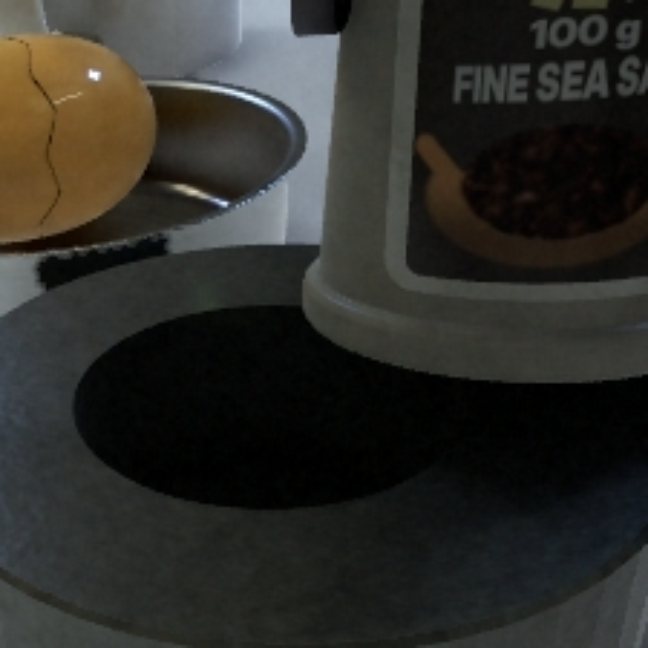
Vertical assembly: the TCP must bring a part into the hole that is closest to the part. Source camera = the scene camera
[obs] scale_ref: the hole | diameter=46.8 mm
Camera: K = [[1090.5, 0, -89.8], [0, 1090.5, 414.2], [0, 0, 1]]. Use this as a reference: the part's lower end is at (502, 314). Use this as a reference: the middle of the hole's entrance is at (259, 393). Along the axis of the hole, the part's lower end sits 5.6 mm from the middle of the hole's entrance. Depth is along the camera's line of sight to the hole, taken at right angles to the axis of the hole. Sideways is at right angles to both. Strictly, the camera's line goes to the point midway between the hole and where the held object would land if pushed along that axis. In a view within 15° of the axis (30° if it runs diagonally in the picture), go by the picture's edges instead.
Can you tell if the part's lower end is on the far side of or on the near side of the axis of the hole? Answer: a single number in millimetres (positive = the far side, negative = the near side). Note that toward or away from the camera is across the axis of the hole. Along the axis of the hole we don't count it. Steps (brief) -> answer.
Leading end at (502, 314), hole at (259, 393)
Gap along the axis ≈ 5.6 mm
Pushed straight in, it lands at (497, 354)
Its miss has a component of 49.5 px to the far side
Scale that way ≈ 4.18 px/mm
Offset = 49.5 / 4.18 = 11.8 mm
Answer: 11.8

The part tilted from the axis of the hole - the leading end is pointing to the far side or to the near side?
Near side
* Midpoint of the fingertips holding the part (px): (535, 17)
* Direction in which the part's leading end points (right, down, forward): [0.11, 0.91, 0.40]
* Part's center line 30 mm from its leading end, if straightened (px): (534, 68)
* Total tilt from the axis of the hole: 9°
